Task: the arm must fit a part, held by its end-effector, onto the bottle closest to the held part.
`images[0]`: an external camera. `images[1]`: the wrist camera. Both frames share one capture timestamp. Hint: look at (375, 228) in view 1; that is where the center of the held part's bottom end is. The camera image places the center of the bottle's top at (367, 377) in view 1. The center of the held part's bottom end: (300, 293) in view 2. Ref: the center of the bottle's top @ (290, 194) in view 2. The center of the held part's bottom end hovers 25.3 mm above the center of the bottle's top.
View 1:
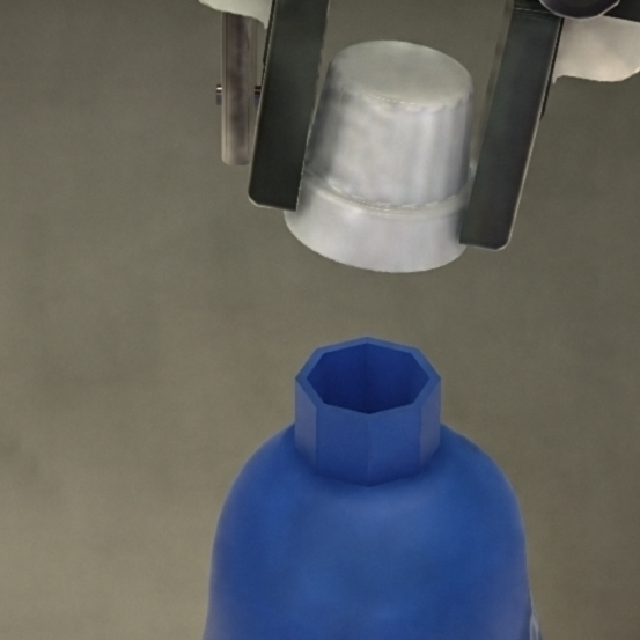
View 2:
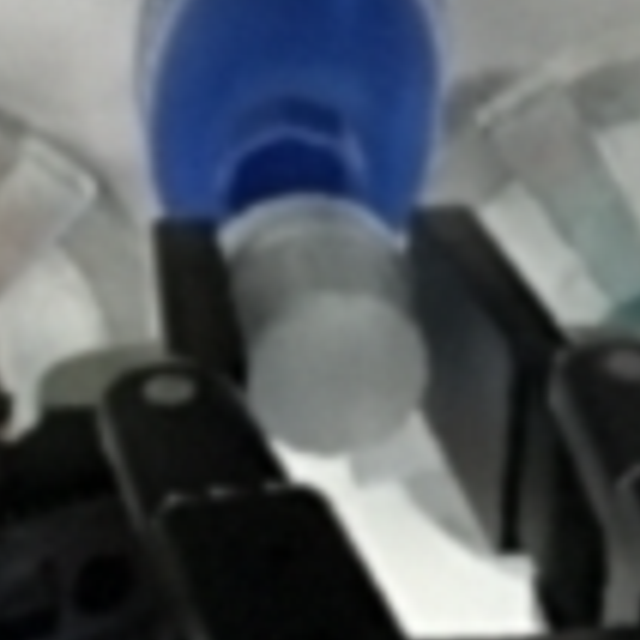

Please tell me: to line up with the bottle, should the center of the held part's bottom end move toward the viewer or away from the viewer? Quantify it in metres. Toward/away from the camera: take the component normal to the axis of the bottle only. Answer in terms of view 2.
toward, 0.002 m
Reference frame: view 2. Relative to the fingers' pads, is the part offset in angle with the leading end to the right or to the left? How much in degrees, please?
right, 1 degree
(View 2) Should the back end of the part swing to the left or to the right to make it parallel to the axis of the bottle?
left
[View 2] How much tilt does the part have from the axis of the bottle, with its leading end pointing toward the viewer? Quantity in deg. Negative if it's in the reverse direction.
-5
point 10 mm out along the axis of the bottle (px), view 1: (367, 316)
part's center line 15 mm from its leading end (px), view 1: (393, 128)
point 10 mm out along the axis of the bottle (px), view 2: (290, 225)
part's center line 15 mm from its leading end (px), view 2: (323, 344)
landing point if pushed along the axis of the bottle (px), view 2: (299, 207)
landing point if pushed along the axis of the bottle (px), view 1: (375, 385)
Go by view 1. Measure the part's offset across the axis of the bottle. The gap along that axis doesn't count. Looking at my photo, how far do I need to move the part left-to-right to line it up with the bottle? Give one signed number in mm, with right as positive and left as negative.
-1 mm
